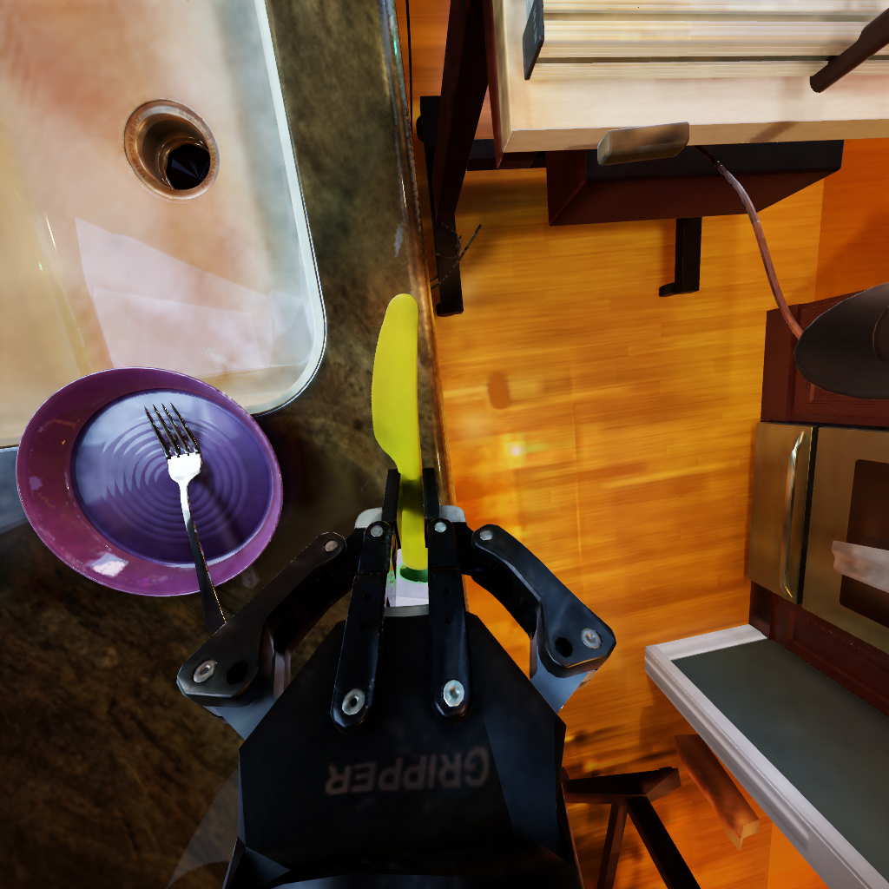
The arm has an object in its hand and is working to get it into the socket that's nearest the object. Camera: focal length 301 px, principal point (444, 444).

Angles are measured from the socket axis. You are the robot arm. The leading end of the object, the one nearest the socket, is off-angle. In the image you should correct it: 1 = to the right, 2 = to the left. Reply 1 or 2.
2
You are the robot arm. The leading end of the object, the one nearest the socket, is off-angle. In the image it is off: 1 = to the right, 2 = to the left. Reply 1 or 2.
1
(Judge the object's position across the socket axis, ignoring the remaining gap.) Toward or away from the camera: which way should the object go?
Away from the camera
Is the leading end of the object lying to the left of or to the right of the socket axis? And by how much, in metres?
0.0006 m left
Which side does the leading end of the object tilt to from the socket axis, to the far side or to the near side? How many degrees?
1° to the near side
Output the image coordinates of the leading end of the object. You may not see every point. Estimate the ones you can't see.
(419, 568)
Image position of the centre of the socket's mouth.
(419, 572)
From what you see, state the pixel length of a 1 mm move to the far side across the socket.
1.3
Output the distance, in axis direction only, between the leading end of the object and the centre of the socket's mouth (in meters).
0.0106
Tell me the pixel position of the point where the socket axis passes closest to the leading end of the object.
(421, 563)
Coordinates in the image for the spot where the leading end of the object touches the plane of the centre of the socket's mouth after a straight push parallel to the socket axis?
(418, 576)
